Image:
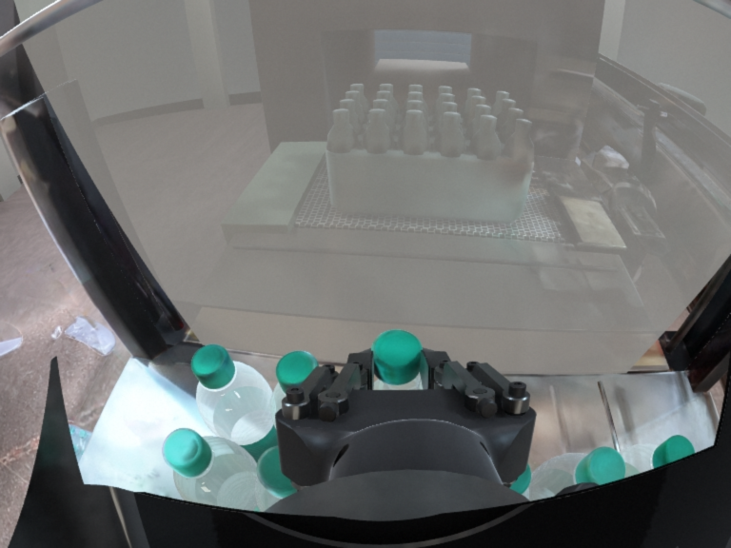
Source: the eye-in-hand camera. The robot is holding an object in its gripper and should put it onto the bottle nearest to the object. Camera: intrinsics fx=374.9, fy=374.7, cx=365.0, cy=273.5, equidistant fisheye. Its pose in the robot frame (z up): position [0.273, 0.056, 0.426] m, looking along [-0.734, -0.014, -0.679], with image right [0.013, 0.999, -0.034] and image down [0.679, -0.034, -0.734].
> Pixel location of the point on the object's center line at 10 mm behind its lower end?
[396, 355]
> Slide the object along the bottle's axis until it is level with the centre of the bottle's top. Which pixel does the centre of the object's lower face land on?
[395, 380]
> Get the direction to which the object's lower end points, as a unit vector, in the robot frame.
[0.01, 0.00, -1.00]
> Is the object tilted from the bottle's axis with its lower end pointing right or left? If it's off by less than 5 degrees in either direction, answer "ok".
ok
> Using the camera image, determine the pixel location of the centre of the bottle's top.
[402, 376]
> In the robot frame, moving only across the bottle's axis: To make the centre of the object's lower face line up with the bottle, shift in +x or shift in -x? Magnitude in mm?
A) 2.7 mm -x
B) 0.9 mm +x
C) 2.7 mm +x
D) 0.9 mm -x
A
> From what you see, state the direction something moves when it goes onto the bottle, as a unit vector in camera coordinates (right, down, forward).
[0.03, 0.73, 0.68]
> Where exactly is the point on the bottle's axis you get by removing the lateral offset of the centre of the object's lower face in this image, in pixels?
[403, 360]
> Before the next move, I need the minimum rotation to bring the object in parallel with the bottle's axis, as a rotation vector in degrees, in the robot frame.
[0, 0, 0]
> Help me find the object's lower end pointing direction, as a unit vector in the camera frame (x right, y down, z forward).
[0.04, 0.74, 0.67]
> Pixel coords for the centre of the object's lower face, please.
[396, 364]
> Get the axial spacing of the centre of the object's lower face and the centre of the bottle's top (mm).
19.1
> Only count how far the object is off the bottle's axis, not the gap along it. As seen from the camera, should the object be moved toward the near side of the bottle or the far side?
far
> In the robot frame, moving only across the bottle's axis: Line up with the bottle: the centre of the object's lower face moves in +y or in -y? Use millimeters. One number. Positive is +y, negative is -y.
4.8
